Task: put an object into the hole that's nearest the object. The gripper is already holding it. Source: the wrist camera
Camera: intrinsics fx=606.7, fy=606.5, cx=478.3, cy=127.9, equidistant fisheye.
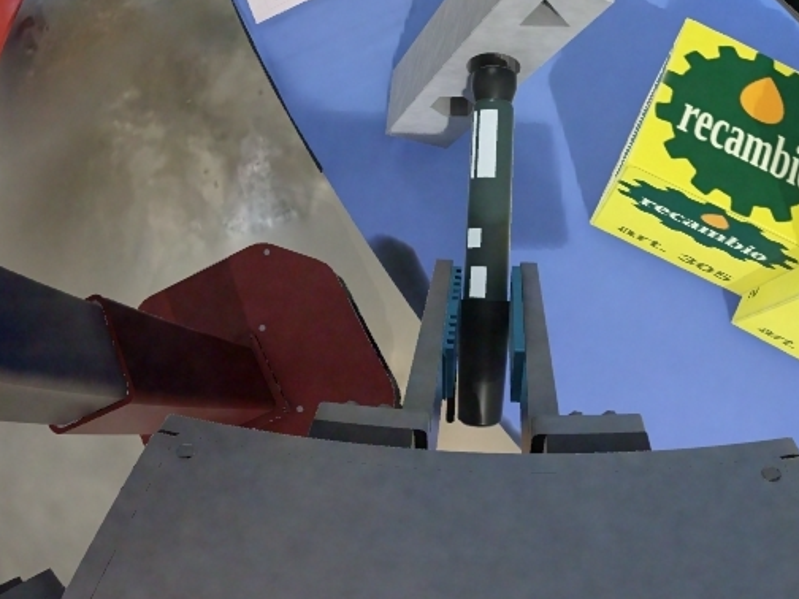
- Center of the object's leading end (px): (494, 71)
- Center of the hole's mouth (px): (493, 67)
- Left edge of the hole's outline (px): (465, 66)
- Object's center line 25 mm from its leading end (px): (492, 132)
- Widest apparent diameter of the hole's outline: 54 px
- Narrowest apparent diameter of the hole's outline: 28 px
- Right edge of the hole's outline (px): (520, 68)
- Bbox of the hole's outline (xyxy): [466, 52, 520, 81]
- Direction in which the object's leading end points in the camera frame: [0.04, -0.96, 0.28]
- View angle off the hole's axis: 58°
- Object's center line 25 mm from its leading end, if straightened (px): (492, 128)
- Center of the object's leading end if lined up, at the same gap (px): (493, 70)
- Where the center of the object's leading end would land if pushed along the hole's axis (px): (494, 67)
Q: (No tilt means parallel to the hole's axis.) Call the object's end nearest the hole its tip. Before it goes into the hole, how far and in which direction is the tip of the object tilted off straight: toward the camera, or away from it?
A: 10° toward the camera
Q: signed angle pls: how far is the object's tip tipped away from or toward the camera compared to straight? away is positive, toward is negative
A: -10°
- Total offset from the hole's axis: 0.6 mm
